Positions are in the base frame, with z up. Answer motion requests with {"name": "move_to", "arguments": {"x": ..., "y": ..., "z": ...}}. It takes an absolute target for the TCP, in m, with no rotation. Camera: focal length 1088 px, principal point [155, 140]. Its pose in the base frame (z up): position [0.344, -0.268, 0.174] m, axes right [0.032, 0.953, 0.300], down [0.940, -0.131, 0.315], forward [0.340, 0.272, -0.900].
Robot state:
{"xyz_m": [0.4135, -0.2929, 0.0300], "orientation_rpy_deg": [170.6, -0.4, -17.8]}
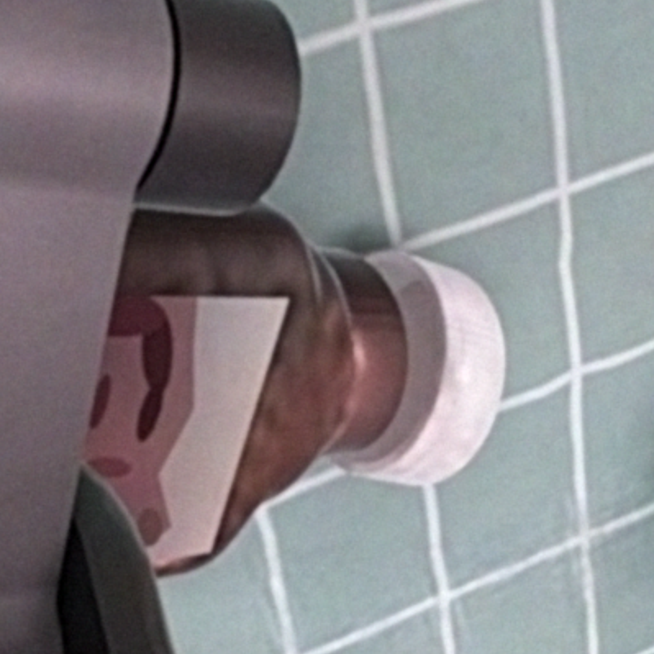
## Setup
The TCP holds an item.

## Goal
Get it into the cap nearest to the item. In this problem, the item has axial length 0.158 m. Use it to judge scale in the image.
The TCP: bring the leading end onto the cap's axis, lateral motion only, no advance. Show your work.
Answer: Now at [0.4135, -0.2929, 0.0300]
Move by [0.0001, -0.0001, -0.0002]
x: 0.4135 + 0.0001 = 0.4136
y: -0.2929 - 0.0001 = -0.2930
z: 0.0300 - 0.0002 = 0.0298
Answer: {"name": "move_to", "arguments": {"x": 0.4136, "y": -0.2930, "z": 0.0298}}
